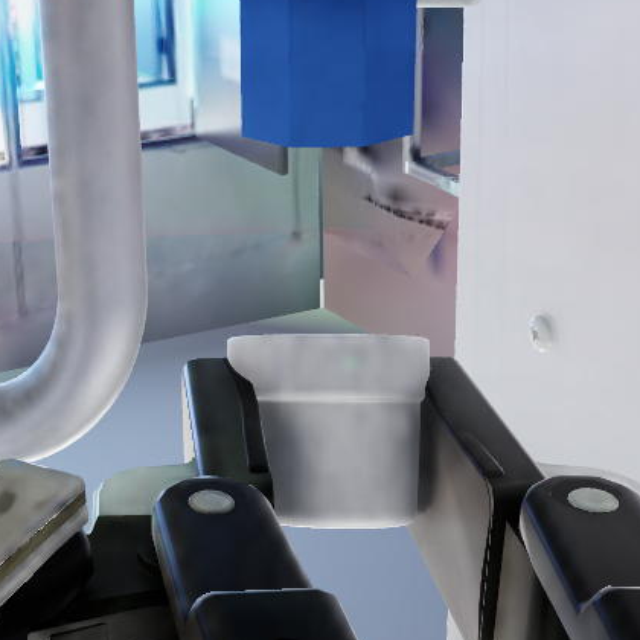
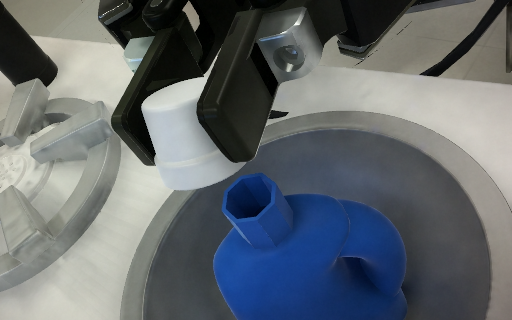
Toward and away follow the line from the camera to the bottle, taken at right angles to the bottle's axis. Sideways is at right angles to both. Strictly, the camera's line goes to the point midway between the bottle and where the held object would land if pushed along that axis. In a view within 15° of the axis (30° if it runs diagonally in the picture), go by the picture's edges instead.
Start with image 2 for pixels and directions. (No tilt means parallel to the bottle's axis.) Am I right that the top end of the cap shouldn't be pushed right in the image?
Yes

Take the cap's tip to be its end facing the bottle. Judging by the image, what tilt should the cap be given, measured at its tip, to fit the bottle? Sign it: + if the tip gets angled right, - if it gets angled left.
14°

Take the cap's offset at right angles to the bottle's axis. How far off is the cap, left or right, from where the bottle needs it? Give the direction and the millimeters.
5.4 mm left

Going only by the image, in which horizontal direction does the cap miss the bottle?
Leftward

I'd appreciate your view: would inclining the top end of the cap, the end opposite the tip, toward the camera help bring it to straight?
Yes

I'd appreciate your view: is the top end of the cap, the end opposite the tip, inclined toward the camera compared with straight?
No

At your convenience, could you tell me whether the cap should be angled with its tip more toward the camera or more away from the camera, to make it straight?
Away

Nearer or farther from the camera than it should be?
nearer

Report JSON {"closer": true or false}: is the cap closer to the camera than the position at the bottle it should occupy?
{"closer": true}

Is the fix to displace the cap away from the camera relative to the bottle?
Yes
